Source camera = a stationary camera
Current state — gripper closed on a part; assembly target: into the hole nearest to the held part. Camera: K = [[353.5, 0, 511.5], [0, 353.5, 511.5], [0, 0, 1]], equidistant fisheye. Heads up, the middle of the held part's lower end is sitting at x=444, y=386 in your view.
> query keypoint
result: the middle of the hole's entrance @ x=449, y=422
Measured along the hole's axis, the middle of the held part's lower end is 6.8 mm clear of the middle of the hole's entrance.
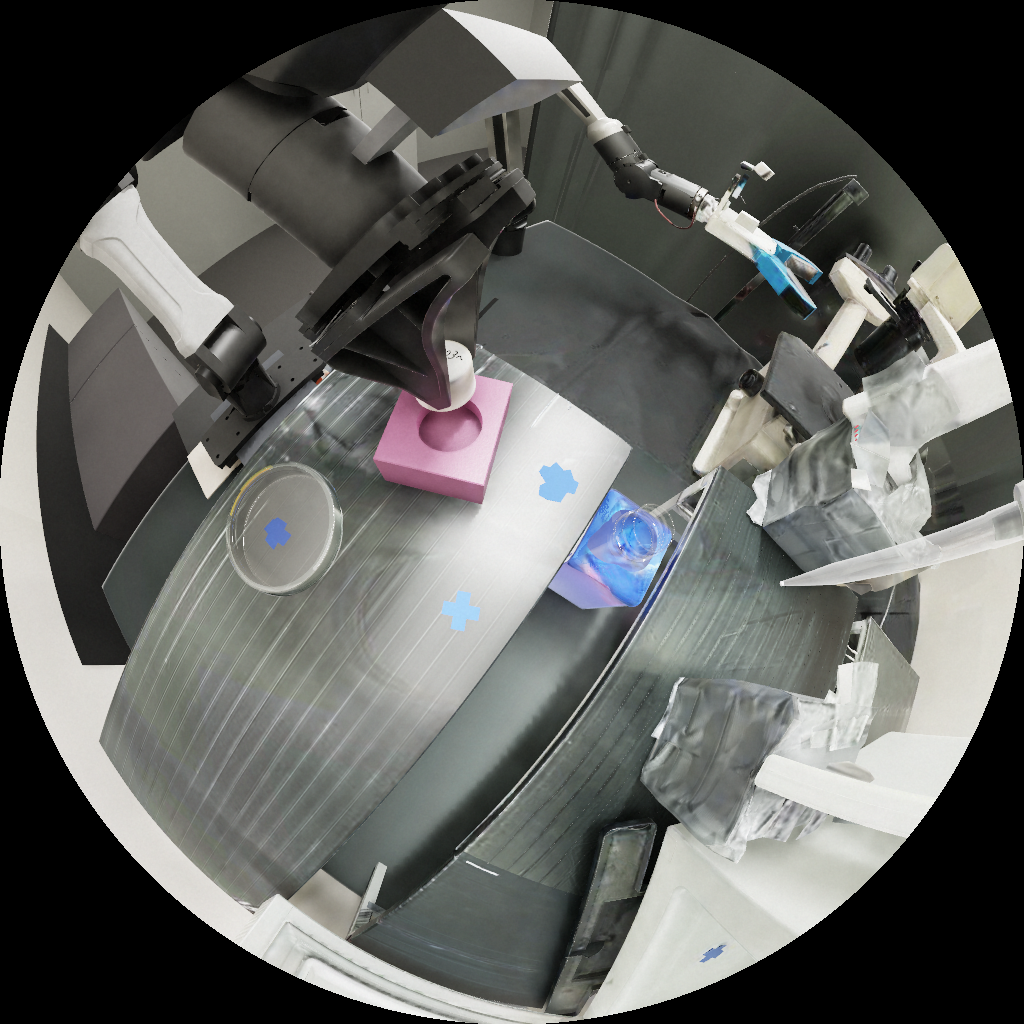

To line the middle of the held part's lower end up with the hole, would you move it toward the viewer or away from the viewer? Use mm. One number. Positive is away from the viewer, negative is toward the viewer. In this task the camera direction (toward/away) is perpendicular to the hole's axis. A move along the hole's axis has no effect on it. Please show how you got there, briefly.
Lower end at x=444, y=386, hole at x=449, y=422
Gap along the axis ≈ 6.8 mm
Pushed straight in, it lands at x=445, y=392
Its miss has a component of 29.5 px away from the viewer
Scale that way ≈ 1.25 px/mm
Offset = 29.5 / 1.25 = 23.6 mm
Answer: -23.6

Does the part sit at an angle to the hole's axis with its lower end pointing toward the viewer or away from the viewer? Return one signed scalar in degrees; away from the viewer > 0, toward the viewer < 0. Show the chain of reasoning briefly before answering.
Lower end at x=444, y=386
10 mm back along its center line: x=443, y=377
If it were straight, that would be at x=444, y=377
The difference has a component of 0.5 px away from the viewer
At about 1.21 px/mm, that's 0.5 / 1.21 = 0.4 mm
Its rear end leans asin(0.4 / 10) = 2° that way, so its lower end points toward the viewer
Answer: -2

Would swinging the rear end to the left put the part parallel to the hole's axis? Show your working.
Lower end at x=444, y=386
10 mm back along its center line: x=443, y=377
If it were straight, that would be at x=444, y=377
The difference has a component of 1.1 px to the left
At about 1.58 px/mm, that's 1.1 / 1.58 = 0.7 mm
Its rear end leans asin(0.7 / 10) = 4° that way, so its lower end points to the right
Answer: No

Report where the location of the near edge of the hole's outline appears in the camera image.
x=452, y=451

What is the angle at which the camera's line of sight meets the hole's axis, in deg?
31 deg

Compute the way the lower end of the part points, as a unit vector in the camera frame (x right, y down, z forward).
[-0.03, 0.31, 0.95]

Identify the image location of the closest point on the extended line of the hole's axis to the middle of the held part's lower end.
x=448, y=416
